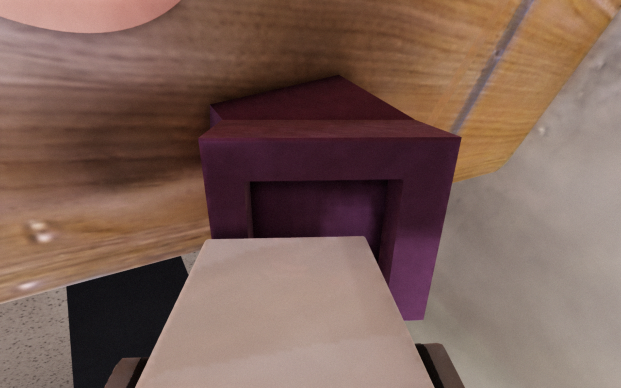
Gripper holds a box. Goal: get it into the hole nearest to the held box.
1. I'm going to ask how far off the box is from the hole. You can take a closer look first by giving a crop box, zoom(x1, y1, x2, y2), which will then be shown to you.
zoom(110, 18, 480, 388)
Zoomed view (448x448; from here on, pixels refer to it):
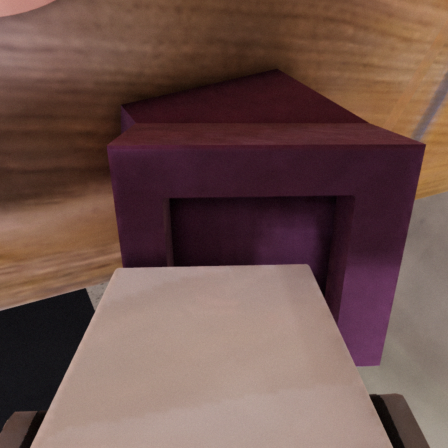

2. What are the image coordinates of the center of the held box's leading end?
[215, 340]

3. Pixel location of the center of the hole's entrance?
[258, 280]

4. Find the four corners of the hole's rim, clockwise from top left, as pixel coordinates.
[161, 198], [355, 195], [334, 345], [173, 352]

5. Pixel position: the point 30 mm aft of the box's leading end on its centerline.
[215, 436]

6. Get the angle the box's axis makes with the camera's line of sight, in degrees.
43 degrees

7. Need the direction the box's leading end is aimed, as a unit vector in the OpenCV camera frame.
[-0.07, -0.39, 0.92]

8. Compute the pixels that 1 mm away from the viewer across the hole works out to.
2.7

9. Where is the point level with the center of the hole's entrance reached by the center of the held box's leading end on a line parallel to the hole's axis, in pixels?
[215, 317]

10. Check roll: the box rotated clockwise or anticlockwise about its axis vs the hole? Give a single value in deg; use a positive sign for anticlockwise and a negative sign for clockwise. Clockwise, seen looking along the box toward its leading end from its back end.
0

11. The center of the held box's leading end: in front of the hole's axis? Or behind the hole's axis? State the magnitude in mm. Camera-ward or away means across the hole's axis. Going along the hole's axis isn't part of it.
Behind, 12.6 mm

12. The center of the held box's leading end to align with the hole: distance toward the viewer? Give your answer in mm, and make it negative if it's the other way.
12.6

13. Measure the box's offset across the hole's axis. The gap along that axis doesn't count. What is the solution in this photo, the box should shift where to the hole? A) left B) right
B

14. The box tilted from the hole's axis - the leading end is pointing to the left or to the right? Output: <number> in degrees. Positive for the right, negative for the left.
0

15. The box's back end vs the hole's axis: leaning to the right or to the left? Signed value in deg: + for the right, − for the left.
0

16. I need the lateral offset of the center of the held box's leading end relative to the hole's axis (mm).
19.4 mm
